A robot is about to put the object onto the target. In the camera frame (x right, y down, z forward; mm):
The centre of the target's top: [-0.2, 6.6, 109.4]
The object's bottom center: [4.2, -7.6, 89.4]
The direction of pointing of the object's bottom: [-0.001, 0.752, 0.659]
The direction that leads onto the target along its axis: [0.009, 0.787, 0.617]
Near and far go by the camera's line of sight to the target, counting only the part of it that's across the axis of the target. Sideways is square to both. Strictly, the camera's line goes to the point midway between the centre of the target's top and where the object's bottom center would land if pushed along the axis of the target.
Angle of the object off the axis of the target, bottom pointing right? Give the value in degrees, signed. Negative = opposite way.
-1
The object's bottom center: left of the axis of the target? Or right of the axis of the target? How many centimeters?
0.5 cm right
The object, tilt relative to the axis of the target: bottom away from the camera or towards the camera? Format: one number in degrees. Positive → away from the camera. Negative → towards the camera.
3
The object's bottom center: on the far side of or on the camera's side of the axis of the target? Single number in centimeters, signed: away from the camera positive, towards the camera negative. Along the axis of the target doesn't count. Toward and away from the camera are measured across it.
-0.7
